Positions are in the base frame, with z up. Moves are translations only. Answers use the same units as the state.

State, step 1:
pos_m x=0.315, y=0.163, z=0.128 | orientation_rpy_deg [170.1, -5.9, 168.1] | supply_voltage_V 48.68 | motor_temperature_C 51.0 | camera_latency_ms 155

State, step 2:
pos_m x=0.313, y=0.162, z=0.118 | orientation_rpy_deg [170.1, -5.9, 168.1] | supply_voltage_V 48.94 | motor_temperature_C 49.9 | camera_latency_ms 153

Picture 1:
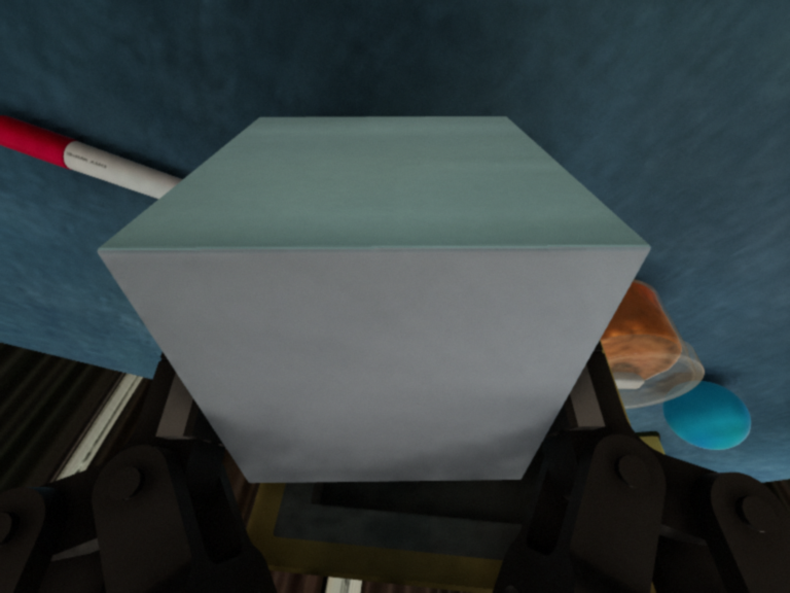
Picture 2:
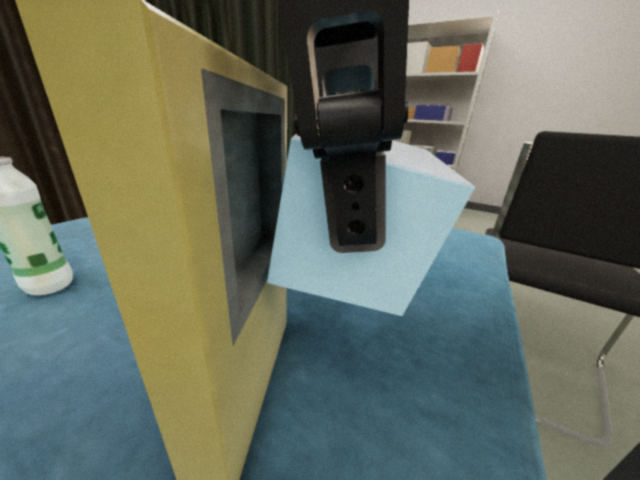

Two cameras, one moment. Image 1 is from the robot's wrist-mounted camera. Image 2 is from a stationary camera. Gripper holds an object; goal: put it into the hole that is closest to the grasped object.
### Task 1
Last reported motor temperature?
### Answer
49.9 C

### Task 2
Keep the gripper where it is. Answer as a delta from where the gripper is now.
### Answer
x=0.000, y=0.000, z=0.000

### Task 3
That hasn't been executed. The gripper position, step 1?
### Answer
x=0.315, y=0.163, z=0.128
